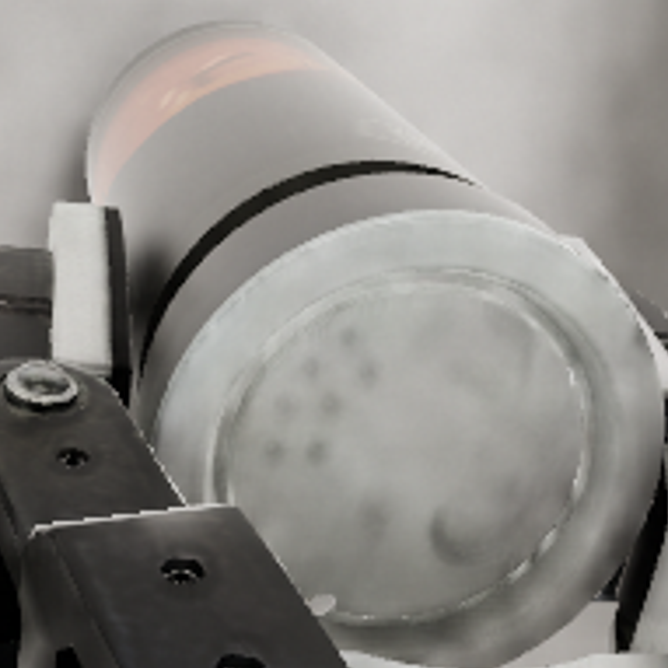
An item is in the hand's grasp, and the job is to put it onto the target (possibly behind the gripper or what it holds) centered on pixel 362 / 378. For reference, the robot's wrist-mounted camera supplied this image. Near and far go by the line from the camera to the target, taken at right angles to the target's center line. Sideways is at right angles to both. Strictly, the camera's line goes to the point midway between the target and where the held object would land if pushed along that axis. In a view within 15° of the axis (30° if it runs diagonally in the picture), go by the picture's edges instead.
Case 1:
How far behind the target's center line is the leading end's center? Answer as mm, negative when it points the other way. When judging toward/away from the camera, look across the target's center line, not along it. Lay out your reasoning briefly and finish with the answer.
Leading end at (381, 409), target at (362, 378)
Gap along the axis ≈ 11.8 mm
Pushed straight on, it lands at (352, 359)
Its miss has a component of 20.9 px toward the viewer
Scale that way ≈ 10.06 px/mm
Offset = 20.9 / 10.06 = 2.1 mm
So: -2.1
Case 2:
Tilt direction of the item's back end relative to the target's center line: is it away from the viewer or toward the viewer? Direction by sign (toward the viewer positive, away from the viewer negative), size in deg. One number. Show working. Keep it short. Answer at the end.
Leading end at (381, 409)
10 mm back along its center line: (408, 458)
If it were straight, that would be at (409, 458)
The difference has a component of 1.3 px toward the viewer
At about 11.28 px/mm, that's 1.3 / 11.28 = 0.1 mm
Its back end leans asin(0.1 / 10) = 1° that way, so its leading end points away from the viewer
So: 1
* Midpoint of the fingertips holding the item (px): (303, 297)
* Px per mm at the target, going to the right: 11.2
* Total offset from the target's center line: 2.1 mm
